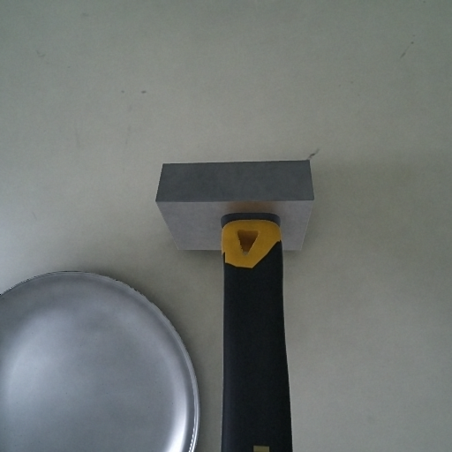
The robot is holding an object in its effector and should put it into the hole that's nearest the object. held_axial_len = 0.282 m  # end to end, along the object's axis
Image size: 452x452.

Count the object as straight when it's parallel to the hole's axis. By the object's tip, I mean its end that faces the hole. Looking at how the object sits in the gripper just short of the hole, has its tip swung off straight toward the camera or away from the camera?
Its tip has swung 5° away from the camera.

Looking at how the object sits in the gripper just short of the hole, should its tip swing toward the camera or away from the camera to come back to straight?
Its tip should swing 5° toward the camera.
